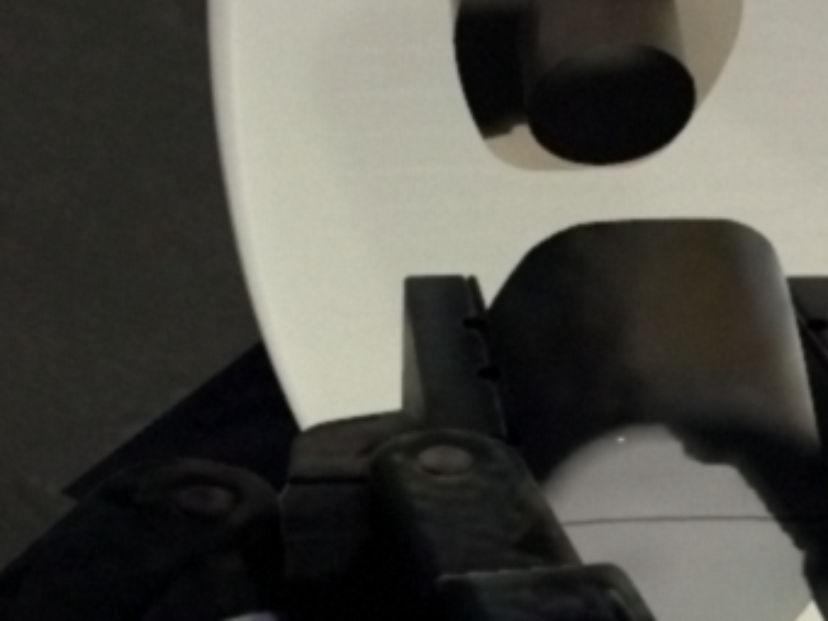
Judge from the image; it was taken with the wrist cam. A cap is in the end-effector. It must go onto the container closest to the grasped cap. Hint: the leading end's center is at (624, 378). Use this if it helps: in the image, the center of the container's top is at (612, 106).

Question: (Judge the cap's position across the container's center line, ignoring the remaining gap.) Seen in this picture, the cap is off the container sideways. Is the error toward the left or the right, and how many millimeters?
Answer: Toward the left, 3.3 mm
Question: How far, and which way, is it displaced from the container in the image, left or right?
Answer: 3.3 mm left
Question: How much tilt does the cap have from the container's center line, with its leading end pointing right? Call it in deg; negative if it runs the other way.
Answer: -1
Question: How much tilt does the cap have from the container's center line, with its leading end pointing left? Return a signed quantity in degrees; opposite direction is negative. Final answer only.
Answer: 1
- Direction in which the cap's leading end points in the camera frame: [0.01, -0.76, 0.65]
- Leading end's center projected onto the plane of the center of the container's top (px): (586, 138)
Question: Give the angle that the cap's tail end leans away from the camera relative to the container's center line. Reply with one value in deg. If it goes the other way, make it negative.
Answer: 0
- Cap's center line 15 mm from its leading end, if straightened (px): (645, 508)
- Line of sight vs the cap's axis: 53°
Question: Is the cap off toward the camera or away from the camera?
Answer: away from the camera
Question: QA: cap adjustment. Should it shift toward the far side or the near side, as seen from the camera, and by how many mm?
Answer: Near side, 4.1 mm
